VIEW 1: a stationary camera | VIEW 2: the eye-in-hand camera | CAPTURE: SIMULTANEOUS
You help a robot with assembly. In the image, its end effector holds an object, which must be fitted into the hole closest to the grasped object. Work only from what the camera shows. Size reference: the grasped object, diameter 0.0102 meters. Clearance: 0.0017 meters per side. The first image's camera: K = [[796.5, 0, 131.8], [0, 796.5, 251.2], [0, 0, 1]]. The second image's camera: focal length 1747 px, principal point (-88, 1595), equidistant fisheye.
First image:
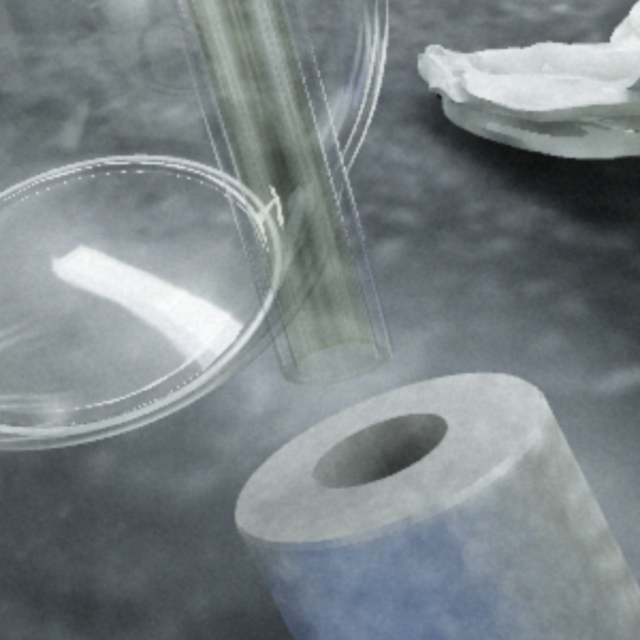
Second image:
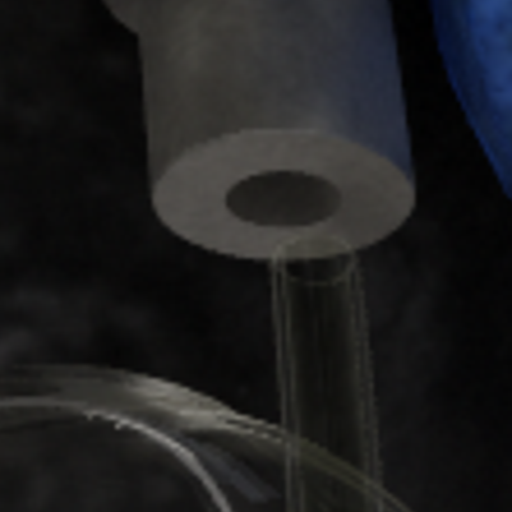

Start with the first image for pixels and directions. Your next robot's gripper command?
Tilt the object's back end 10 degrees left and 7 degrees away from the camera, pivoting on its leading end. Move the object 3.6 mm away from the camera. Then push it straight in.
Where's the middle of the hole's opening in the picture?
(378, 449)
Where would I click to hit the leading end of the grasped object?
(337, 362)
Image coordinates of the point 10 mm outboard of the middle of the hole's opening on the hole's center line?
(331, 355)
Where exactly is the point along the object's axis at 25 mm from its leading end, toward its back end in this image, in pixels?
(260, 94)
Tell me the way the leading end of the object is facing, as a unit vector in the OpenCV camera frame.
[0.31, 0.94, 0.17]
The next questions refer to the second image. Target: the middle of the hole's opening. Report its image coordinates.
(283, 200)
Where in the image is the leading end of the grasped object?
(314, 258)
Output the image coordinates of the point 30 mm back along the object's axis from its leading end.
(331, 453)
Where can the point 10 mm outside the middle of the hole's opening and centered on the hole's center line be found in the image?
(290, 267)
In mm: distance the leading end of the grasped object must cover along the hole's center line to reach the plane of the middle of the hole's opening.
10.1 mm
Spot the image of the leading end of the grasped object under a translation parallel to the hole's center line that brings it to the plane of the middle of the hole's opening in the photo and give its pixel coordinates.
(307, 190)
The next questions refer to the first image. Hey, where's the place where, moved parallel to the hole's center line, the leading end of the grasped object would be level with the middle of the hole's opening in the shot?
(387, 461)
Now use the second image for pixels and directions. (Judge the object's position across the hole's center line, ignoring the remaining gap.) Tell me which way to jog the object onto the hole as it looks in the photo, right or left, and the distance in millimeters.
Left, 2.8 millimeters
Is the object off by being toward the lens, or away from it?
Toward the lens, 2.3 mm.
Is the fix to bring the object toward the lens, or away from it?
Away from the lens, 2.3 mm.
